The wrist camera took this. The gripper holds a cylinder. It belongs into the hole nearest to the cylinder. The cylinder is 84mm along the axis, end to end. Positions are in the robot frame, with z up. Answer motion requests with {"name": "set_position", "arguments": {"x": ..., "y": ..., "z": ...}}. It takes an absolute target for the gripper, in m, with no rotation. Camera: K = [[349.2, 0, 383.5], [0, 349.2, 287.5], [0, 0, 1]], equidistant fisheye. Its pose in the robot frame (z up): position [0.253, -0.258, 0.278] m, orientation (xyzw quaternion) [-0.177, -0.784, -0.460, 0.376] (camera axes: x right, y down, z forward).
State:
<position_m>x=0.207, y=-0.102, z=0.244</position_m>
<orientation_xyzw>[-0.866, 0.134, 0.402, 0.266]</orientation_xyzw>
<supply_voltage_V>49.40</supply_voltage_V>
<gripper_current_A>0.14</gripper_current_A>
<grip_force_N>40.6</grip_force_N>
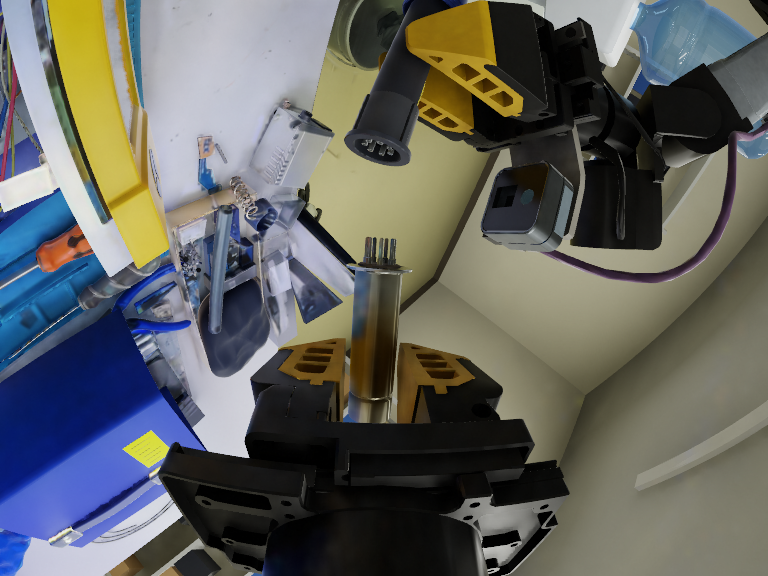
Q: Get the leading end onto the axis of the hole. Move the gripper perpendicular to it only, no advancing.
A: {"name": "set_position", "arguments": {"x": 0.216, "y": -0.111, "z": 0.234}}
